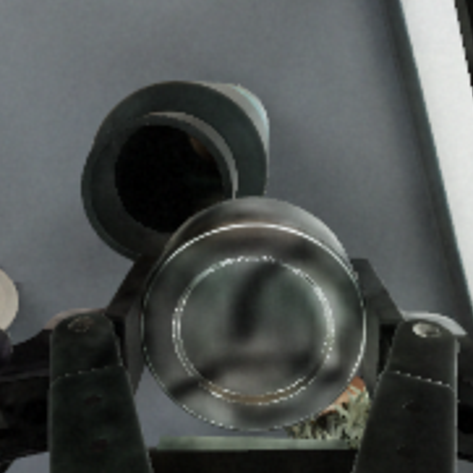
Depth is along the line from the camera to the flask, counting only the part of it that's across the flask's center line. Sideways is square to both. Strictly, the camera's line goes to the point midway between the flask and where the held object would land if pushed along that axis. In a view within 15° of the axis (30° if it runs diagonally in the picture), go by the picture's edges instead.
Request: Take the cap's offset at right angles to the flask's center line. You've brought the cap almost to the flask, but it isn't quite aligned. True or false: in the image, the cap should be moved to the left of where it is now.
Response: True

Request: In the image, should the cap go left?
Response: Yes

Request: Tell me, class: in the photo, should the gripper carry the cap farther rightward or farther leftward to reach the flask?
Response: It should carry it farther leftward.

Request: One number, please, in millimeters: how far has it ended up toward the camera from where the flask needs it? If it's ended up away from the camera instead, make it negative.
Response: -10.8 mm
